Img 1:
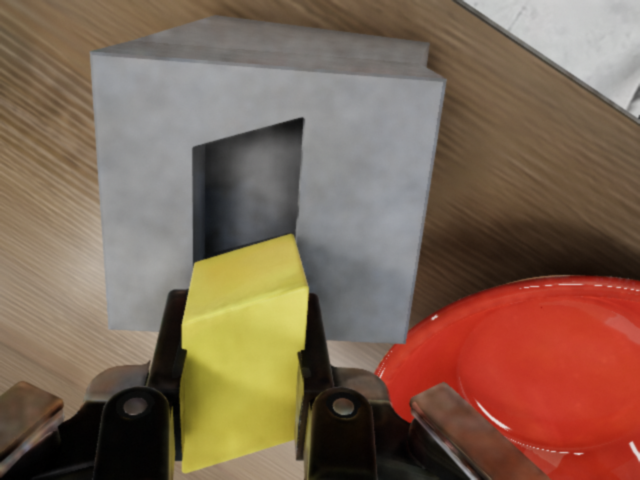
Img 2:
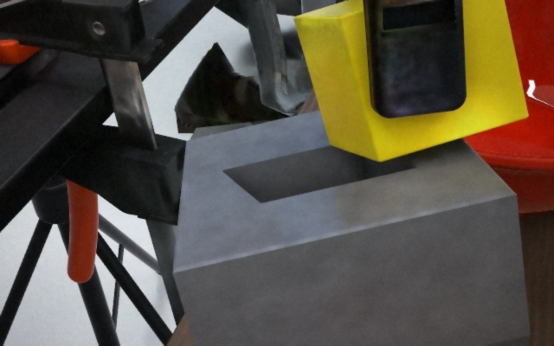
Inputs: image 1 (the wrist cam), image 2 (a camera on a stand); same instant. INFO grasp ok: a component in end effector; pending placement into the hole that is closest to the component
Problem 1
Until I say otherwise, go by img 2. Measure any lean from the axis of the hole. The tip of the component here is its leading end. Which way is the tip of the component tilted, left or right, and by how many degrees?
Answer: Right, 5 degrees

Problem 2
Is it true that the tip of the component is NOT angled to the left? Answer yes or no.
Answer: yes

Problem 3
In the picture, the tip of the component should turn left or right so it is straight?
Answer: left

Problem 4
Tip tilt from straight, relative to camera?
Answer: 4° toward the camera.

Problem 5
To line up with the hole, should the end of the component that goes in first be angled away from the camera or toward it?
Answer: away

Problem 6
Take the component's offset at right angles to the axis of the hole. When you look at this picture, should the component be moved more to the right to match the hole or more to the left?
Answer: left

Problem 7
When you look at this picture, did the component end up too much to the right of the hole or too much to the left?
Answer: right

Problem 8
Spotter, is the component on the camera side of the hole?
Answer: No

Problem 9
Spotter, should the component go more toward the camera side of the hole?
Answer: Yes

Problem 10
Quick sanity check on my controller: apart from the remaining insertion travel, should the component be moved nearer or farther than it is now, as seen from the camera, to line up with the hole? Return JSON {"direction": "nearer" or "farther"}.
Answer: {"direction": "nearer"}
